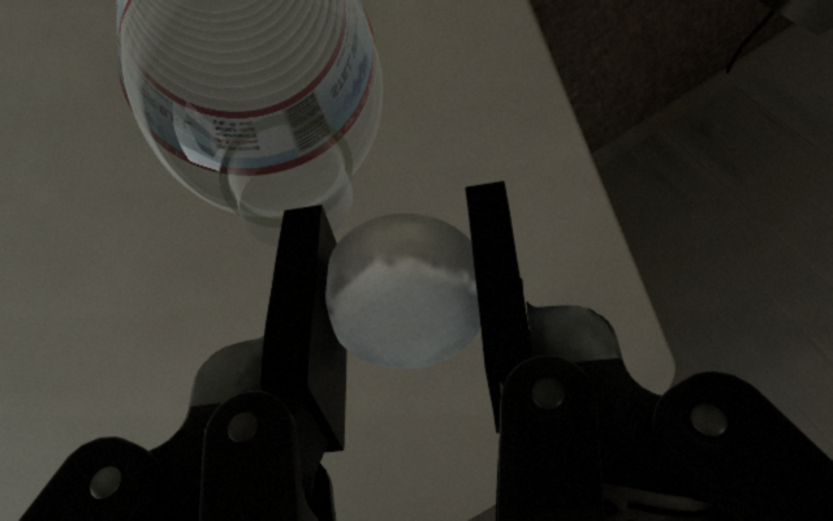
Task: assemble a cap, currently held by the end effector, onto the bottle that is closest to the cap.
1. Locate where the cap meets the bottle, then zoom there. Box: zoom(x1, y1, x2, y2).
zoom(140, 20, 620, 500)
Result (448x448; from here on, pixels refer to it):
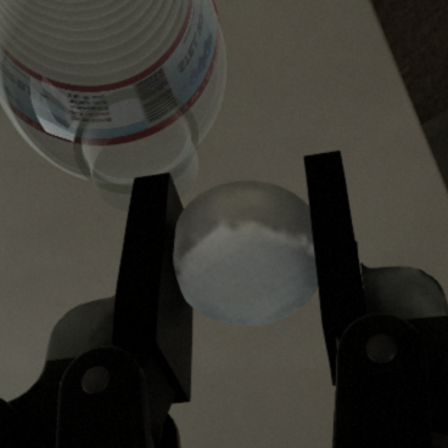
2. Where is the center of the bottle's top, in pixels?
(146, 172)
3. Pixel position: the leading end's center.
(247, 238)
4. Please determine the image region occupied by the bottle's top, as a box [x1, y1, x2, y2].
[91, 126, 198, 212]
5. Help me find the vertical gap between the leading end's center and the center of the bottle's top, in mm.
21.2
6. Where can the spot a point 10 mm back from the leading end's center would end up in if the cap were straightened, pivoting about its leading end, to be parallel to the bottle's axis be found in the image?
(263, 273)
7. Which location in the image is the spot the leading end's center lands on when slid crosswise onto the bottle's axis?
(168, 239)
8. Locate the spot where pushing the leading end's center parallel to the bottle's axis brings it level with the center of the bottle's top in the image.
(218, 174)
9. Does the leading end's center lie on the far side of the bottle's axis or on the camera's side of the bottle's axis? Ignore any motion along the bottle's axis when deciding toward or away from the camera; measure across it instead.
Far side
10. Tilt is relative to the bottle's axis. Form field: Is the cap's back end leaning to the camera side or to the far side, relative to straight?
The back end leans 8.8° to the camera side.
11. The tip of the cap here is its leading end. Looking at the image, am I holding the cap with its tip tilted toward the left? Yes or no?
No
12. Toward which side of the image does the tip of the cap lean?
Right
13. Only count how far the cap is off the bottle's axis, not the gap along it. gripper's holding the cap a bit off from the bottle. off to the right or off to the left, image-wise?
to the right
